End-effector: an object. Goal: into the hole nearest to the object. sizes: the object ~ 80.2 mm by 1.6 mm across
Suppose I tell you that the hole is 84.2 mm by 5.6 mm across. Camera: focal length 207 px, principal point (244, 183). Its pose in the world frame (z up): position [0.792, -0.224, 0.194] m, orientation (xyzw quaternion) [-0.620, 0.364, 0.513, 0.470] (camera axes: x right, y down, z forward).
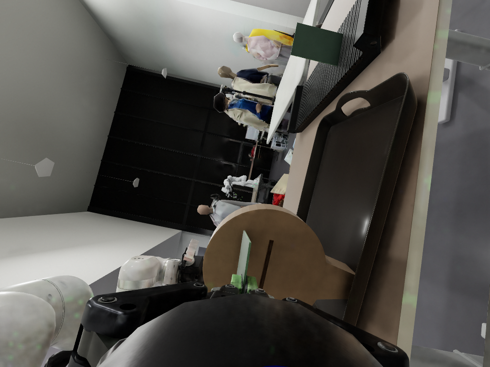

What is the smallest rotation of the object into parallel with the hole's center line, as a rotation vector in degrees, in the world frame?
[1, 0, -14]
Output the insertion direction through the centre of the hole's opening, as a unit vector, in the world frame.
[-0.21, 0.98, 0.00]
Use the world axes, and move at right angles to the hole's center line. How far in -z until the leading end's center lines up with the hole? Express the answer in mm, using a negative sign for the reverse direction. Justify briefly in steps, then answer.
Move right ≈ 32.0 mm, along [0.30, 0.06, -0.95]
Move away from the camera ≈ 20.8 mm, along [-0.93, -0.20, -0.31]
z: 32.0 × -0.95 + 20.8 × -0.31 = -36.8 mm
So: 36.8
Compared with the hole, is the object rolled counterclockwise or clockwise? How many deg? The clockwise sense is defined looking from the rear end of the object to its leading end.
counterclockwise, 3°
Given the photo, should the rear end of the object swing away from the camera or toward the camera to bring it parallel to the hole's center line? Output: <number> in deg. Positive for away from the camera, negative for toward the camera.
14
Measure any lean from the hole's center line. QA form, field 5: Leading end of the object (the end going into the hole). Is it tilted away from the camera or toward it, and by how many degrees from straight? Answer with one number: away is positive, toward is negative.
14°
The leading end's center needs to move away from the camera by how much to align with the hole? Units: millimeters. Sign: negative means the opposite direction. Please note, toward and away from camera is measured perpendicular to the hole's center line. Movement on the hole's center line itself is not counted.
20.8
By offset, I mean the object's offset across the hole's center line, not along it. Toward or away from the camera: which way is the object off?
Toward the camera
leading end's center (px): (239, 262)
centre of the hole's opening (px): (264, 270)
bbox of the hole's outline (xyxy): [256, 239, 273, 299]
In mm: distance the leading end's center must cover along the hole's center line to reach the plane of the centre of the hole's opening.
Unclear from this far: about 0 to 26 mm. A closer look would settle it.
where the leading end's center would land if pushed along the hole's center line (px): (239, 257)
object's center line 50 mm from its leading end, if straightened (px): (238, 285)
